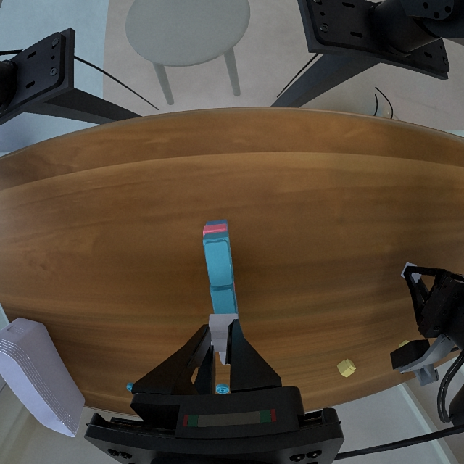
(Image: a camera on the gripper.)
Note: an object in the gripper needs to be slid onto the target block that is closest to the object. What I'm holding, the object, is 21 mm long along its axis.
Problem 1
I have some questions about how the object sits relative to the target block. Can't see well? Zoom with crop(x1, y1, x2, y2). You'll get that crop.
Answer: crop(160, 240, 270, 350)
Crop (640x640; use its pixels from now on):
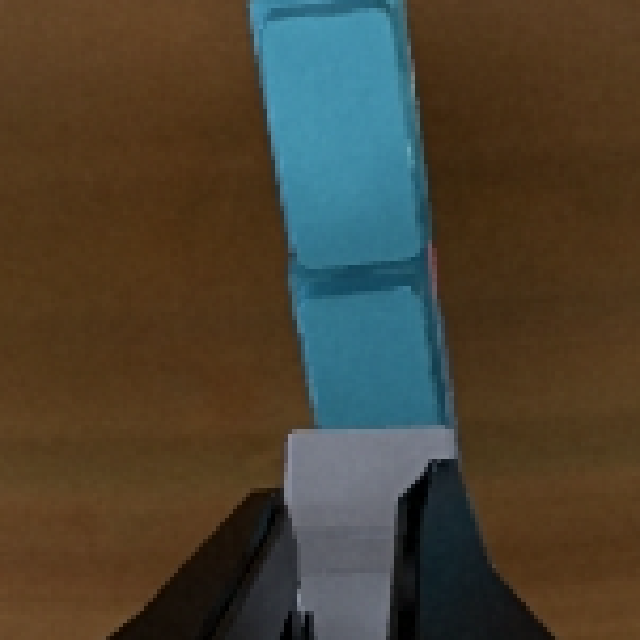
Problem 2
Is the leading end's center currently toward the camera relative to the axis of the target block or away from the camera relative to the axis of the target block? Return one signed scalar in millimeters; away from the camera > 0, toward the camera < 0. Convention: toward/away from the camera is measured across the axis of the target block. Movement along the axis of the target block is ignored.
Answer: -7.9
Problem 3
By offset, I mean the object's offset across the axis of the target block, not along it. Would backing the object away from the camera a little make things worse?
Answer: No
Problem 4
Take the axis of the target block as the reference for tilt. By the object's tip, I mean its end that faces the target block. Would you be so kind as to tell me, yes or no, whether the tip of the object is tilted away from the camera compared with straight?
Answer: No
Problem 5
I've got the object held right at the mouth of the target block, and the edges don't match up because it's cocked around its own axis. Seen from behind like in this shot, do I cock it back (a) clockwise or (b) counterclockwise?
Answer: b
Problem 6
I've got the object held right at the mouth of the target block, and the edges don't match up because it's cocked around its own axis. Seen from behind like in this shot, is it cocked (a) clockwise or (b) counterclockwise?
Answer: a
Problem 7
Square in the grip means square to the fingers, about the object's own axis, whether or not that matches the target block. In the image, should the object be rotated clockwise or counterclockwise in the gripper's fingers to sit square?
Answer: counterclockwise
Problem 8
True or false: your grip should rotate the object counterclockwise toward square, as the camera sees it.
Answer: True
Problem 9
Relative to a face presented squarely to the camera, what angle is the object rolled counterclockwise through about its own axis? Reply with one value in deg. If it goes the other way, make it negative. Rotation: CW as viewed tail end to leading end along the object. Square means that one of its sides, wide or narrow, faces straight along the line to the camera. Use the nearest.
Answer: +3
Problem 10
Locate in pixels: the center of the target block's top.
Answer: (375, 399)
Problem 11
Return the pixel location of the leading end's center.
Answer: (374, 477)
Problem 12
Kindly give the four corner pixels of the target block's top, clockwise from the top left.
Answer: (295, 299), (421, 286), (448, 489), (333, 501)
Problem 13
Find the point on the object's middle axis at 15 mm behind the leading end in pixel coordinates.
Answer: (374, 573)
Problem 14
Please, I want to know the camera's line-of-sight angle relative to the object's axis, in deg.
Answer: 52
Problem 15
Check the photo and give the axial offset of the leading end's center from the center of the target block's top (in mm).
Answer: 27.8
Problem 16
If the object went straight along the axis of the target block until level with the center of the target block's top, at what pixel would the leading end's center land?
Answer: (373, 356)
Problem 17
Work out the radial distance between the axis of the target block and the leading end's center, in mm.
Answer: 7.9
